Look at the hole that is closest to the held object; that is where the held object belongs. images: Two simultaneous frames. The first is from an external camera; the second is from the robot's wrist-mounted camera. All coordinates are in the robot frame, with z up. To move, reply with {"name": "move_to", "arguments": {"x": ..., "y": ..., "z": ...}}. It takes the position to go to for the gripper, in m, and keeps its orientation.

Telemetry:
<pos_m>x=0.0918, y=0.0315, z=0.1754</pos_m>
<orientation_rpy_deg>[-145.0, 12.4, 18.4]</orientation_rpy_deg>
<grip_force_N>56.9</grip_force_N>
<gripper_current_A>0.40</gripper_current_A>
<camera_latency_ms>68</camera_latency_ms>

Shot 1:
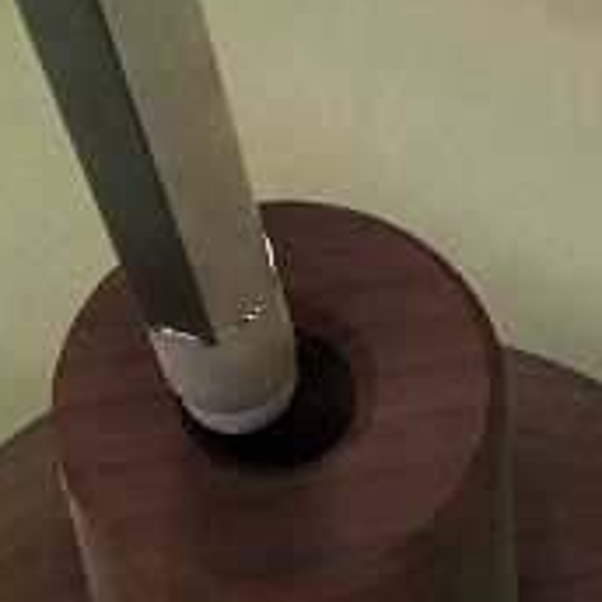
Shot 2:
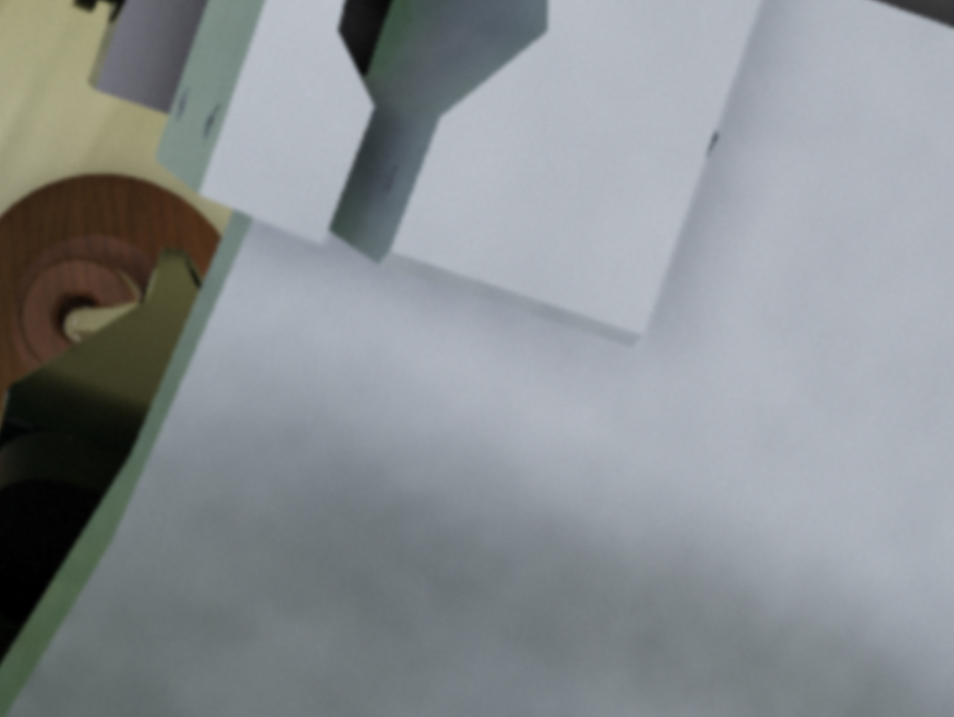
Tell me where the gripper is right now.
x=0.0918, y=0.0315, z=0.1754
